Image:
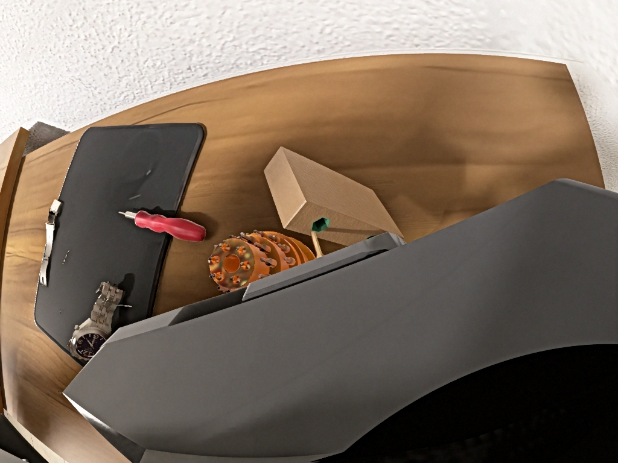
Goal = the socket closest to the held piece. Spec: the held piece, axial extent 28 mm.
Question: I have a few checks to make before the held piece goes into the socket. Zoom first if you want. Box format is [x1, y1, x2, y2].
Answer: [260, 170, 360, 270]
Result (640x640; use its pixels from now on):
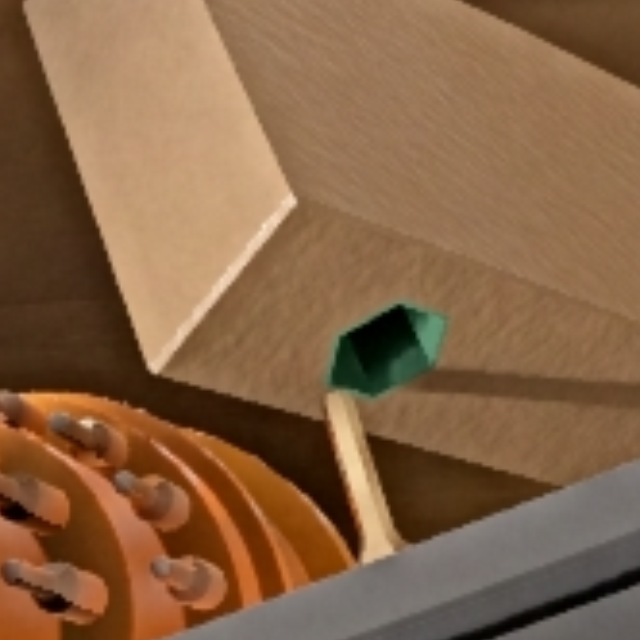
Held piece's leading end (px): (333, 391)

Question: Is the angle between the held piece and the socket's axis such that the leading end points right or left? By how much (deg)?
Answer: 6.5° right
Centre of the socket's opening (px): (386, 351)
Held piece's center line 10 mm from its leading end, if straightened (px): (387, 516)

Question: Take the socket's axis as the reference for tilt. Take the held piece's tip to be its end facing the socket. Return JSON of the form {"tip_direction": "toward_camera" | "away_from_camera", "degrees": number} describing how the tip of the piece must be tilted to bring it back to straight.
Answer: {"tip_direction": "away_from_camera", "degrees": 20.3}

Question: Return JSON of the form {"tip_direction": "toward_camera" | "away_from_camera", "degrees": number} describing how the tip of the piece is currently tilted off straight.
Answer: {"tip_direction": "toward_camera", "degrees": 20.3}
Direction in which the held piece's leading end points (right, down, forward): [-0.28, -0.91, 0.31]
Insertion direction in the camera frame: [-0.30, -0.72, 0.62]
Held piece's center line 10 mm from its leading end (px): (380, 545)
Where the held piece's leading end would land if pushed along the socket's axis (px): (326, 374)
